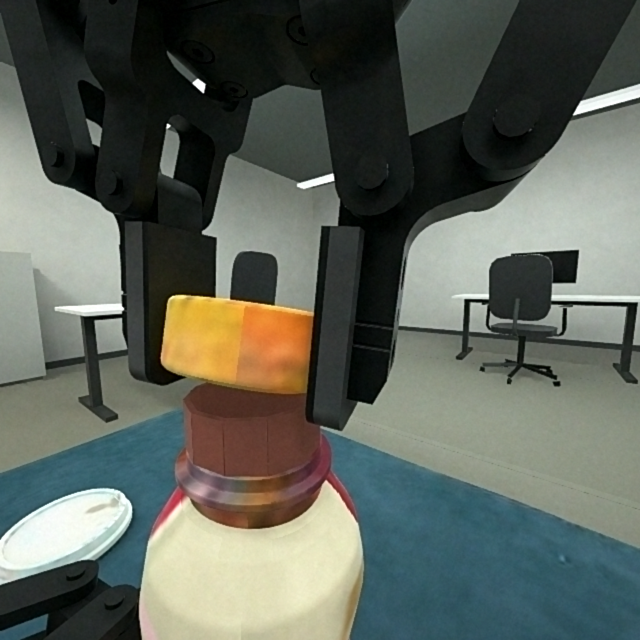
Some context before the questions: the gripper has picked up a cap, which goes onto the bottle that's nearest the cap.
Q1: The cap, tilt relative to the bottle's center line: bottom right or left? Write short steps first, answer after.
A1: Bottom at [251, 374]
10 mm back along its center line: [256, 332]
If it were straight, that would be at [249, 333]
The difference has a component of 6.9 px right
At about 4.3 px/mm, that's 6.9 / 4.3 = 1.6 mm
Its top leans asin(1.6 / 10) = 9° that way, so its bottom points left
Answer: left
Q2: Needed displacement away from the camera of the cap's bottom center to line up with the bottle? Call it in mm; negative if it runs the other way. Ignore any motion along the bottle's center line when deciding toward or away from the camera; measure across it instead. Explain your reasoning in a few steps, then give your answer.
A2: Bottom at [251, 374], bottle at [255, 390]
Gap along the axis ≈ 5.2 mm
Pushed straight on, it lands at [252, 394]
Its miss has a component of 4.2 px towards the camera
Scale that way ≈ 1.44 px/mm
Offset = 4.2 / 1.44 = 2.9 mm
Answer: 2.9
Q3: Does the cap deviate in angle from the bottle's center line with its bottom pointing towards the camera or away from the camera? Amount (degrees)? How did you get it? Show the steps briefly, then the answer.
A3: Bottom at [251, 374]
10 mm back along its center line: [256, 332]
If it were straight, that would be at [249, 333]
The difference has a component of 0.6 px away from the camera
At about 0.67 px/mm, that's 0.6 / 0.67 = 0.9 mm
Its top leans asin(0.9 / 10) = 5° that way, so its bottom points towards the camera
Answer: towards, 5°
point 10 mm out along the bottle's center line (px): [253, 351]
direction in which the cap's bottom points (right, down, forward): [-0.13, 0.99, 0.00]
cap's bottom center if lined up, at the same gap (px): [254, 370]
